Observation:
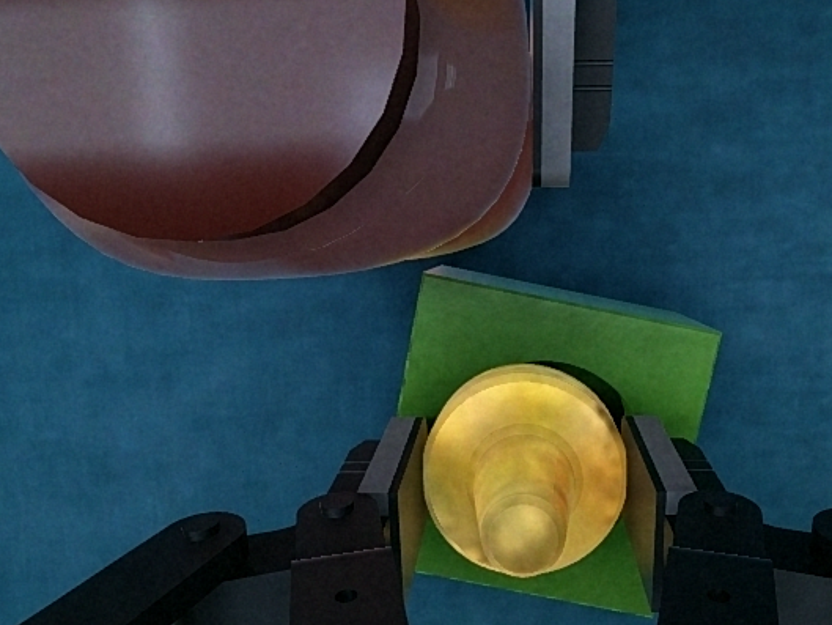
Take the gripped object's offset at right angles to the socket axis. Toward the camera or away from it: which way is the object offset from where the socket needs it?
Toward
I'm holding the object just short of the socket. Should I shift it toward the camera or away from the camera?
I should shift it away from the camera.
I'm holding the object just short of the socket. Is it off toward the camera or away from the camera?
It's off toward the camera.
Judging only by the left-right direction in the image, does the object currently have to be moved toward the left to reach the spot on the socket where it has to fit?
No
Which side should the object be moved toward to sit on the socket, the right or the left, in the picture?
right
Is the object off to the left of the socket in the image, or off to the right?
It's off to the left.
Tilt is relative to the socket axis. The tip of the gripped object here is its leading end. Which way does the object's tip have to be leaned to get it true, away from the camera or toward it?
Toward
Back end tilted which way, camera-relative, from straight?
Toward the camera.
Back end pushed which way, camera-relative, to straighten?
Away from the camera.
